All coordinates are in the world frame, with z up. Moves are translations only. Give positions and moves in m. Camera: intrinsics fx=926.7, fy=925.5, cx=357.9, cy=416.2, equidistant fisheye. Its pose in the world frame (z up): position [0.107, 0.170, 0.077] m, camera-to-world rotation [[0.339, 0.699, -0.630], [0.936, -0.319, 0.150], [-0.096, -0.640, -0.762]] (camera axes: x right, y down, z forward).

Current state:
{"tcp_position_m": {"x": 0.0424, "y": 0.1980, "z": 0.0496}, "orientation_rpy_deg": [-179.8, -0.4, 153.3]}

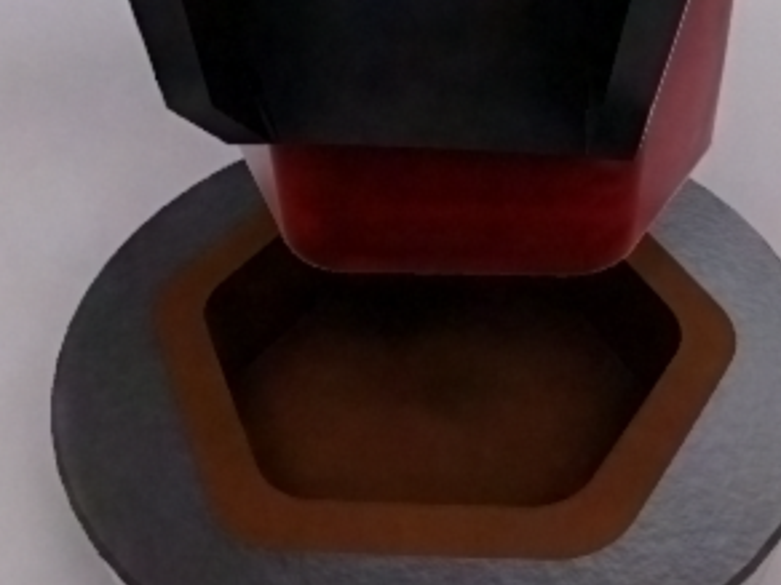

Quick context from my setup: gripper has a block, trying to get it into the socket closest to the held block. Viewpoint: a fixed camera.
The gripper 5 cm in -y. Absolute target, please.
{"x": 0.0424, "y": 0.1480, "z": 0.0496}
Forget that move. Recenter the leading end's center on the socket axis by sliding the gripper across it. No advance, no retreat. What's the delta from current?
{"x": 0.0072, "y": -0.0065, "z": 0.0000}
